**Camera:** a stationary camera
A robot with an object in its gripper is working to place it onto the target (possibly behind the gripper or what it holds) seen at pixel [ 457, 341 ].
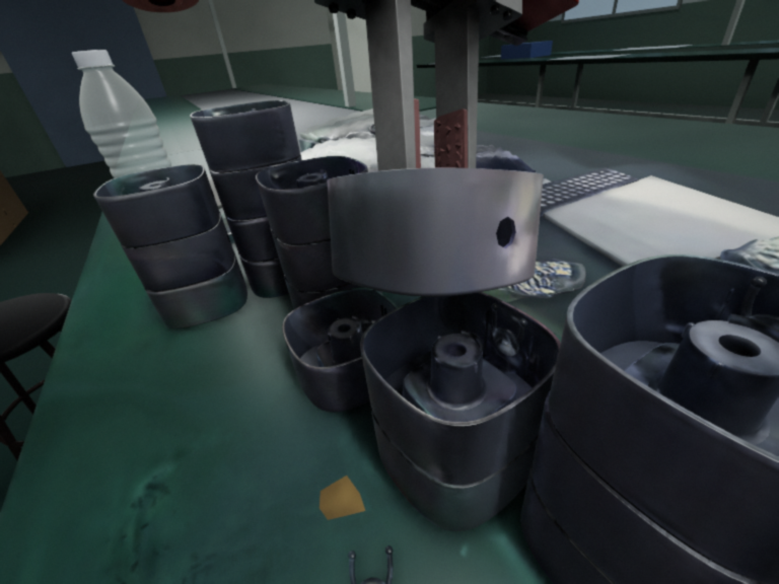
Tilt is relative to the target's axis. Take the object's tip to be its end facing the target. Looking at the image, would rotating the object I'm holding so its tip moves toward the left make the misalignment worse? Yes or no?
Yes

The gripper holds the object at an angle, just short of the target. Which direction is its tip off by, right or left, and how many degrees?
Left, 2 degrees

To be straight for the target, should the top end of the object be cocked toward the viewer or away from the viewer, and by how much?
Toward the viewer, 21°

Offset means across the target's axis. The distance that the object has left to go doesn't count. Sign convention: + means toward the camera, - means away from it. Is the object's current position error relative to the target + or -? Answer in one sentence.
The error is -.

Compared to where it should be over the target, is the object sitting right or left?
left

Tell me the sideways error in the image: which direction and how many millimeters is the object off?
Left, 12.6 mm

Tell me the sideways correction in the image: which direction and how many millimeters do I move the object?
Right, 12.6 mm
